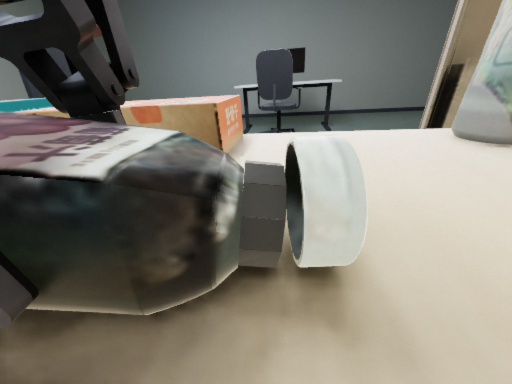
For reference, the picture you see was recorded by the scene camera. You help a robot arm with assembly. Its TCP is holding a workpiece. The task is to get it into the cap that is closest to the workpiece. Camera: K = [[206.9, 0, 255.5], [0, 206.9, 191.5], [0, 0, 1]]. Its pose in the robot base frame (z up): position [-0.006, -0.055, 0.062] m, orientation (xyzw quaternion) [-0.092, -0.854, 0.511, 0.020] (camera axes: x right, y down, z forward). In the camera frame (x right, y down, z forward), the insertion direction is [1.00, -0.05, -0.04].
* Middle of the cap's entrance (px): (292, 201)
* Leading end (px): (276, 214)
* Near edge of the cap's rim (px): (302, 198)
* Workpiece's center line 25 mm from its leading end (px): (206, 209)
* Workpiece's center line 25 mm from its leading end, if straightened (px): (208, 217)
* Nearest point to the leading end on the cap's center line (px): (276, 201)
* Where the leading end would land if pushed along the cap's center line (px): (291, 213)
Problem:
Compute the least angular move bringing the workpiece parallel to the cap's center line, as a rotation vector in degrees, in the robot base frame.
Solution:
[2, 9, -1]
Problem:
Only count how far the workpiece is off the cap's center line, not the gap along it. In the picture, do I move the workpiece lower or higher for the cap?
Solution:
Move it higher in the picture.
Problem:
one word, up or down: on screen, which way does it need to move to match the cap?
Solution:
up
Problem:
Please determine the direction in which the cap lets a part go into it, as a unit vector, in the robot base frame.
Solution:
[-0.98, 0.19, 0.00]
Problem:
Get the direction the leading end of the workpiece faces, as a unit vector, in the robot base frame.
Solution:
[-0.97, 0.17, -0.16]
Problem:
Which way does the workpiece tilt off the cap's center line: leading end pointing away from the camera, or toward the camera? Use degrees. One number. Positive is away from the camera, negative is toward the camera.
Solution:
5.9
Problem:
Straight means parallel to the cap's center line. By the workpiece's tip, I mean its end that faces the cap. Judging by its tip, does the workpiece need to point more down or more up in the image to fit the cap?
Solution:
up
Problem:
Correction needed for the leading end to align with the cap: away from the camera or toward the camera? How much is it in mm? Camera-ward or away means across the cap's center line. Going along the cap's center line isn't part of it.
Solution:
Unclear from this view: probably between 12 mm toward and 1 mm toward. A closer look or another angle would help.
